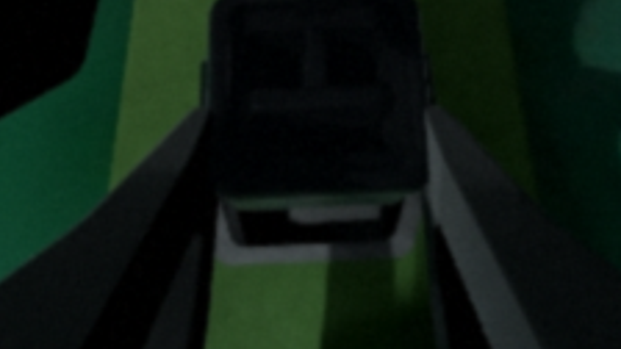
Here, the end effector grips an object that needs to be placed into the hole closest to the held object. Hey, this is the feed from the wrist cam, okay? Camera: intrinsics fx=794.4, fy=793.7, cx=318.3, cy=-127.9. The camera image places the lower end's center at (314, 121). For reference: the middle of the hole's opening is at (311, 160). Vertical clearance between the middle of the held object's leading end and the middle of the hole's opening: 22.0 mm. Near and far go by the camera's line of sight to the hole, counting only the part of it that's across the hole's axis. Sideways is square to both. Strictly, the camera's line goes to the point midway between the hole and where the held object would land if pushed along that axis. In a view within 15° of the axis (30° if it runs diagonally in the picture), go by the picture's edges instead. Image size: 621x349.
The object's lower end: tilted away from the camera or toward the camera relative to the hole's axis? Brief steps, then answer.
Lower end at (314, 121)
20 mm back along its center line: (317, 88)
If it were straight, that would be at (293, 74)
The difference has a component of 22.2 px toward the camera
At about 6.73 px/mm, that's 22.2 / 6.73 = 3.3 mm
Its back end leans asin(3.3 / 20) = 9° that way, so its lower end points away from the camera
Final answer: away

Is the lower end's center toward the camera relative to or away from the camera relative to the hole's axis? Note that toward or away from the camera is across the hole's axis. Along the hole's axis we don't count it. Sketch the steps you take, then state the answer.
Lower end at (314, 121), hole at (311, 160)
Gap along the axis ≈ 22.0 mm
Pushed straight in, it lands at (331, 161)
Its miss has a component of 10.3 px toward the camera
Scale that way ≈ 5.45 px/mm
Offset = 10.3 / 5.45 = 1.9 mm
Final answer: toward

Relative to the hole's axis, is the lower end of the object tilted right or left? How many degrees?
left, 6°

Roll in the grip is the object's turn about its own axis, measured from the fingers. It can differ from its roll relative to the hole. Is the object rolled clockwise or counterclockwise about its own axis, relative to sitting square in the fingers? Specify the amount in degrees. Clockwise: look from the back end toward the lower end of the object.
counterclockwise, 2°
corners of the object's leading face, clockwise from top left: (229, 46), (391, 40), (407, 204), (227, 212)
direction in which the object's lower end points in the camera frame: [-0.03, 0.50, 0.86]
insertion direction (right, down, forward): [0.14, 0.58, 0.80]
